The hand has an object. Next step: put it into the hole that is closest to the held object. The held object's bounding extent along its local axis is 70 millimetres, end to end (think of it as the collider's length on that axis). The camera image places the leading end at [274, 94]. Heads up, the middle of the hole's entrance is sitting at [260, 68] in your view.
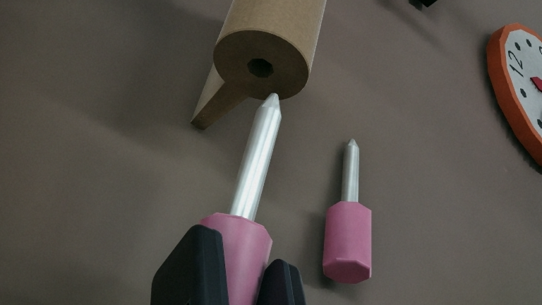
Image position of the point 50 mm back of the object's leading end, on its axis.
[229, 255]
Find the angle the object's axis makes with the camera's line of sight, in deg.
56°
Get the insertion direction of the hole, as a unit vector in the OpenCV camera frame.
[0.21, -0.81, 0.55]
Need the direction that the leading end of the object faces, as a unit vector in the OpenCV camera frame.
[0.23, -0.86, 0.46]
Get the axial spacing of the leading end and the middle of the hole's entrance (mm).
8 mm
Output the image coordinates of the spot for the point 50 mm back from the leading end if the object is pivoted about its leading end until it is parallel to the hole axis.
[232, 249]
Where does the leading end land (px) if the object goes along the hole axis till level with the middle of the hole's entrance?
[280, 74]
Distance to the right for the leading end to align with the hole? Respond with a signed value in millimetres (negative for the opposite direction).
-6
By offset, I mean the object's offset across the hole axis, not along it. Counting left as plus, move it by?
6 mm
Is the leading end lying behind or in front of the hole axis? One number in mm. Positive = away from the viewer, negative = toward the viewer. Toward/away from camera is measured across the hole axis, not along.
0
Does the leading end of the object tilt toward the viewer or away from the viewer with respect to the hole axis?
Toward
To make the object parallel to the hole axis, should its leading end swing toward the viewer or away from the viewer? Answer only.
Away
